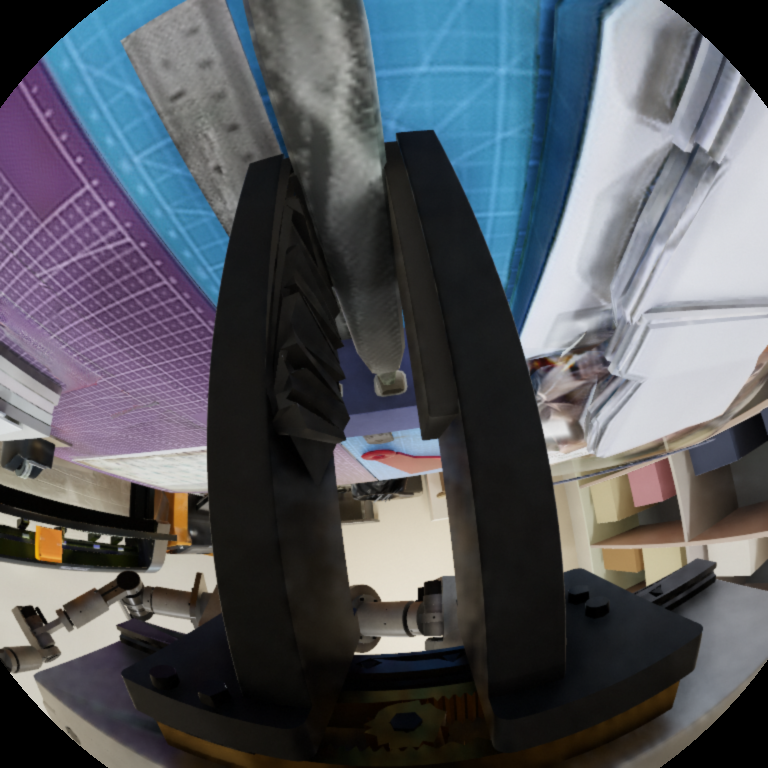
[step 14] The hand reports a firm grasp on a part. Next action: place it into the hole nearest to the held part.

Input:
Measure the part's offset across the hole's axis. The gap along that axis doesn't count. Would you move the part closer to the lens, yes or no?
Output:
No
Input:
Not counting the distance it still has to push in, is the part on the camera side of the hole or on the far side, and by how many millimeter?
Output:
On the camera side, 8 mm.
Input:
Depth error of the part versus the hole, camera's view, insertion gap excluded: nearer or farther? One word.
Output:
nearer
